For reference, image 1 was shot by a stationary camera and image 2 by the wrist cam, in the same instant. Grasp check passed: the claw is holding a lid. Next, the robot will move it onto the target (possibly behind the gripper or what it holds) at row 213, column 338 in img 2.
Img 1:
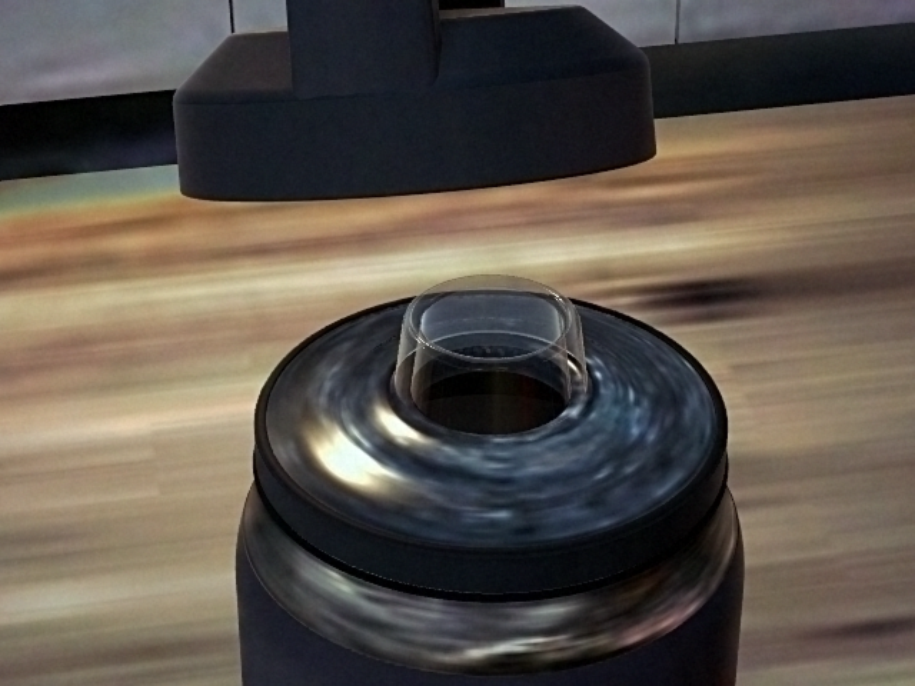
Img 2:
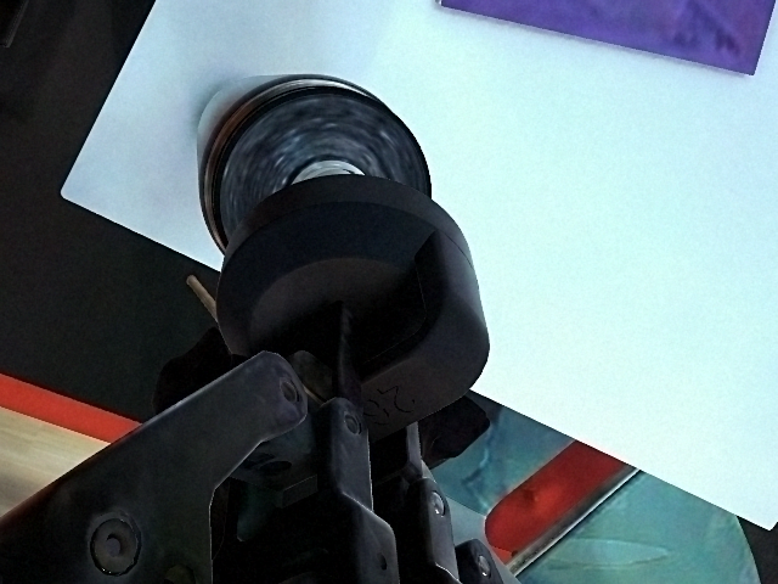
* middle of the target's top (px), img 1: [491, 316]
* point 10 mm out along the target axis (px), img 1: [492, 262]
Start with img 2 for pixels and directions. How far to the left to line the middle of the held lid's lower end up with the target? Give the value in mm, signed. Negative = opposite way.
-1
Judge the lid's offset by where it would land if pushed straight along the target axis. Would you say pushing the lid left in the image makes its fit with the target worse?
Yes
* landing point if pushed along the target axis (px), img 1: [419, 271]
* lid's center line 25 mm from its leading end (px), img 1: [405, 14]
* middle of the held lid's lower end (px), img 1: [418, 172]
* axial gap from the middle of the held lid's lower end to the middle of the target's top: 18 mm
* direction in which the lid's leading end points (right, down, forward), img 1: [0.08, 0.98, 0.16]
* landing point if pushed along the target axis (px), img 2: [337, 268]
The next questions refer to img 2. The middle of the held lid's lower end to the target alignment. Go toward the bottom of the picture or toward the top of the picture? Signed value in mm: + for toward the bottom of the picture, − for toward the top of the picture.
-18
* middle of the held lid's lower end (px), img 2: [349, 284]
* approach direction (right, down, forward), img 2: [-0.28, -0.30, 0.91]
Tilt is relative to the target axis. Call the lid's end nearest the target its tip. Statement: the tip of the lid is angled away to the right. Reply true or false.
true
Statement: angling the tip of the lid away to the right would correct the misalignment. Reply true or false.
false
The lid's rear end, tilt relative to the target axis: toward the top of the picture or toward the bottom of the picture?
down
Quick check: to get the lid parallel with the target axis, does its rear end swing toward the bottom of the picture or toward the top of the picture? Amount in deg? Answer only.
up, 20°
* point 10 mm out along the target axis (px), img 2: [345, 220]
